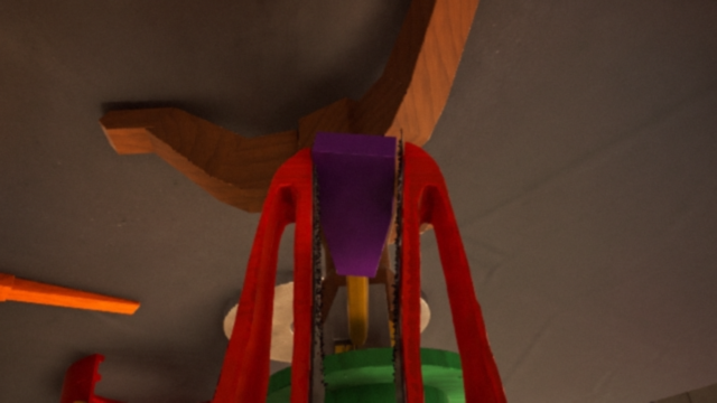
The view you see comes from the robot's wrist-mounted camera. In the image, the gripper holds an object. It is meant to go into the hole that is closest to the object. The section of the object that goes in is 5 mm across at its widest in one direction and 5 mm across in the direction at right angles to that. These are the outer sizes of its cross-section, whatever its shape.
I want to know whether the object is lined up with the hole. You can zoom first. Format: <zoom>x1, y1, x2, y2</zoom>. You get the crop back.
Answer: <zoom>300, 280, 420, 400</zoom>
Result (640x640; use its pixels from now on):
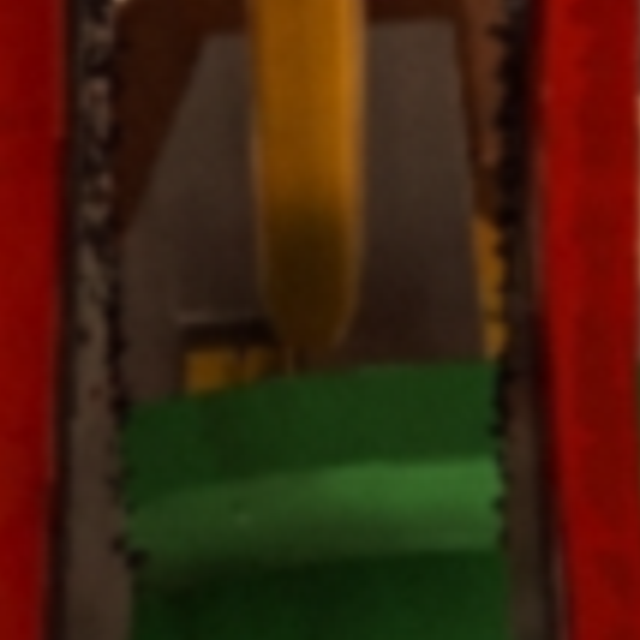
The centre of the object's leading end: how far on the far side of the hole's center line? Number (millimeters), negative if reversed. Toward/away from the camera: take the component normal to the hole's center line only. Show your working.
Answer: Leading end at (312, 314), hole at (239, 368)
Gap along the axis ≈ 2.5 mm
Pushed straight in, it lands at (311, 332)
Its miss has a component of 35.5 px to the far side
Scale that way ≈ 17.89 px/mm
Offset = 35.5 / 17.89 = 2.0 mm
Answer: 2.0
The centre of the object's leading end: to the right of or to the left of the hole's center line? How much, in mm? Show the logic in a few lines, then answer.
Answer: Leading end at (312, 314), hole at (239, 368)
Gap along the axis ≈ 2.5 mm
Pushed straight in, it lands at (311, 332)
Its miss has a component of 73.1 px right
Scale that way ≈ 18.74 px/mm
Offset = 73.1 / 18.74 = 3.9 mm
Answer: 3.9 mm right
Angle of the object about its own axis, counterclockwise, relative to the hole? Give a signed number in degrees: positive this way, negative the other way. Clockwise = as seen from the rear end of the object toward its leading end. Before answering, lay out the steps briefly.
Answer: Across its leading end, its midline runs from (275, 311) to (348, 318)
Matched to the hole, that would run from (275, 317) to (348, 311)
So it's rolled about 11° clockwise
Answer: -11
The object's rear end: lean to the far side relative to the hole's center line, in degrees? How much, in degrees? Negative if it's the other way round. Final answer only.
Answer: 8
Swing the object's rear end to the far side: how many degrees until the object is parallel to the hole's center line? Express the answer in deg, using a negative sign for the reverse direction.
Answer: -8
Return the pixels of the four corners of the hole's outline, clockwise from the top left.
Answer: (180, 320), (290, 312), (298, 418), (186, 426)
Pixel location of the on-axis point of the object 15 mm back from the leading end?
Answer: (309, 159)
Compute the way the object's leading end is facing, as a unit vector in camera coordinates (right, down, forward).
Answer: [0.01, 0.68, 0.74]
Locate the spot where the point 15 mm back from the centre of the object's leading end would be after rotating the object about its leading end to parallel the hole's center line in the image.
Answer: (314, 196)
